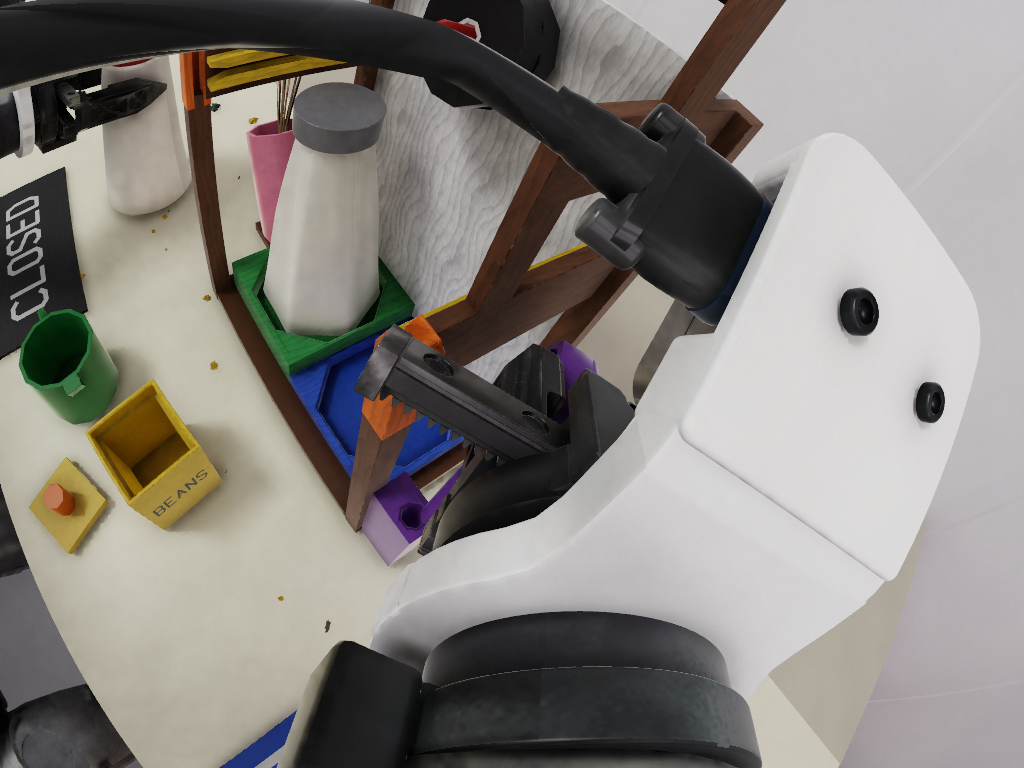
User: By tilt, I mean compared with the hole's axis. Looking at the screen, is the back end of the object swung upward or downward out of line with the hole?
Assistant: upward
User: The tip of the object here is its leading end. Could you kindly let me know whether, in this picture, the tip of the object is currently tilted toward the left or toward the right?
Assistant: The tip is tilted toward the left.
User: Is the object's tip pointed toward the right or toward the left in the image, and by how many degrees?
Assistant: Toward the left, 12°
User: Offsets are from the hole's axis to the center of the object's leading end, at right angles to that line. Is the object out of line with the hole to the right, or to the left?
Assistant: right
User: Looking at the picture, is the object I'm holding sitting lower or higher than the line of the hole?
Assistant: lower
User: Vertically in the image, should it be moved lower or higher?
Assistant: Higher
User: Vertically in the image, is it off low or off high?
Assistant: Low
